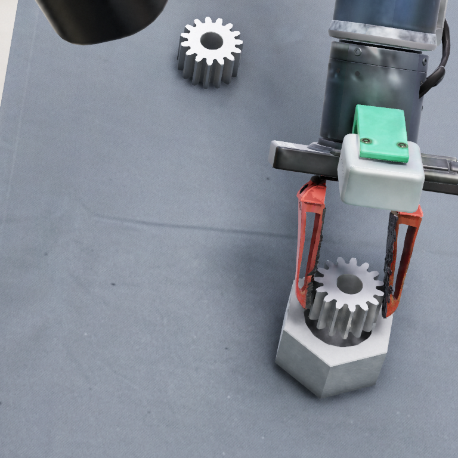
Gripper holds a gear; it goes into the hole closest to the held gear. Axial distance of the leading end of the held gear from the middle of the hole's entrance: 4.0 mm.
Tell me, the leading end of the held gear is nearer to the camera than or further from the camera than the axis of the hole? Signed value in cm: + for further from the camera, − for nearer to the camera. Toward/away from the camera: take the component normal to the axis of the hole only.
0.05
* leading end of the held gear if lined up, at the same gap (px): (341, 311)
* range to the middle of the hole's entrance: 108.3 cm
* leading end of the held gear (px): (341, 311)
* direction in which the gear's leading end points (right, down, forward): [-0.13, 0.67, 0.73]
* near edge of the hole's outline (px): (330, 345)
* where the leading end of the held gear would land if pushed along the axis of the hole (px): (340, 314)
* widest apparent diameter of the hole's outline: 73 px
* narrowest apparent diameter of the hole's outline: 61 px
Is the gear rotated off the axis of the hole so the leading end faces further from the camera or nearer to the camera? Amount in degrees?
8 degrees nearer
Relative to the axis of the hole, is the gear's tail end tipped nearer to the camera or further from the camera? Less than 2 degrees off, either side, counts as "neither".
further
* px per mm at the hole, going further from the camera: 1.4
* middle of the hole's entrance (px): (340, 315)
